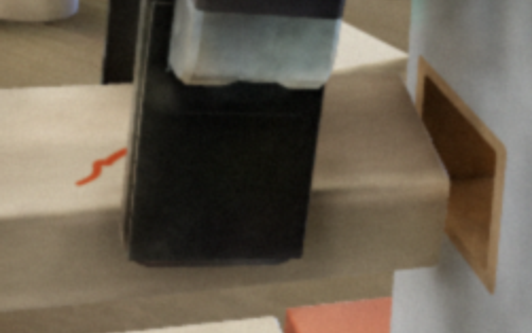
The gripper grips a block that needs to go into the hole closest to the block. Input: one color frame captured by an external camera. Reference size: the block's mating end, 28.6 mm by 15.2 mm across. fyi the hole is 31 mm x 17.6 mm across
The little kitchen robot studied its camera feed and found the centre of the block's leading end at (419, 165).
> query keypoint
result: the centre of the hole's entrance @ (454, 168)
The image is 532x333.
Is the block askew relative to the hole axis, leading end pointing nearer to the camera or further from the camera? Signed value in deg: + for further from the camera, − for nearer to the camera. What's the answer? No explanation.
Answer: -2
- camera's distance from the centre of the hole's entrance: 21.1 cm
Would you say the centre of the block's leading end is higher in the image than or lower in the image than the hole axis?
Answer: higher
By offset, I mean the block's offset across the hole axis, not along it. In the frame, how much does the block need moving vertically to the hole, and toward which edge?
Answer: 0.8 mm, toward the bottom edge
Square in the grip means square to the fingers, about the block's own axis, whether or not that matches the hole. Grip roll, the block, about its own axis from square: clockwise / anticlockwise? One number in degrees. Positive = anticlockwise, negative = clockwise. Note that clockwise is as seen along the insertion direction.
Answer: -11
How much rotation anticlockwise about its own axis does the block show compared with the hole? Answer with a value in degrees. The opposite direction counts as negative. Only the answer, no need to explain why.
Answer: -12
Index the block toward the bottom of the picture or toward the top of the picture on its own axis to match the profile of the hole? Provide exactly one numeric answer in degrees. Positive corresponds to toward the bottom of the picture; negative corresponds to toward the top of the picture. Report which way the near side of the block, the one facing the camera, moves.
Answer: -12
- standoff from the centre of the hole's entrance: 2.9 mm
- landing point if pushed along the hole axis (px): (438, 164)
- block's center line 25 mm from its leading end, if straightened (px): (242, 178)
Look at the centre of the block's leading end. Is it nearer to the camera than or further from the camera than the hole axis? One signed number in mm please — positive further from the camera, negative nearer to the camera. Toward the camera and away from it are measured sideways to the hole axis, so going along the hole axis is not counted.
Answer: 6.7
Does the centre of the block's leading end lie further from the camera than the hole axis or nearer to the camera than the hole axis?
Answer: further
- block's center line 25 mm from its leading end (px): (241, 179)
